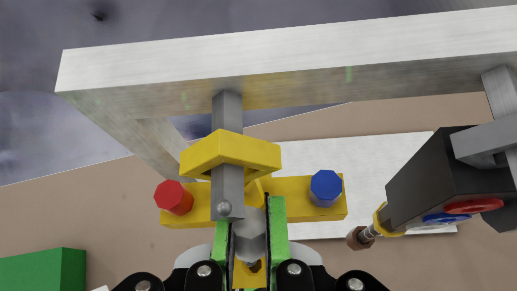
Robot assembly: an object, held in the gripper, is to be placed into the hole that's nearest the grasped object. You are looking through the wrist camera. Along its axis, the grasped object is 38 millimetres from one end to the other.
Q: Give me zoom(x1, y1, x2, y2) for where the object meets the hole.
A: zoom(190, 191, 290, 291)
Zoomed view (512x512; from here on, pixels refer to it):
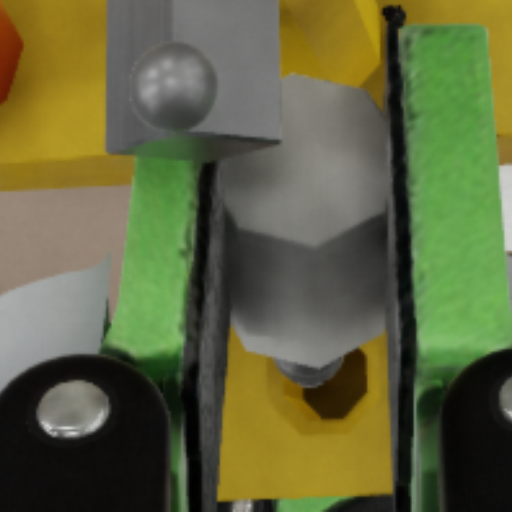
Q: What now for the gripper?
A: Swing the object's rear end 6 degrees left and 24 degrees toward the bottom of the picture, pivoting on its leading end. Then push it straight in.
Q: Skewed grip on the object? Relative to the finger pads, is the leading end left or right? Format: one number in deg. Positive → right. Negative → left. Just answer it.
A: 1
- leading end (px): [309, 370]
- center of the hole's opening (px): [323, 374]
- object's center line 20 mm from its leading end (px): [306, 265]
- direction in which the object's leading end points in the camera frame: [0.00, 0.71, 0.70]
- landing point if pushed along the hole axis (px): [327, 377]
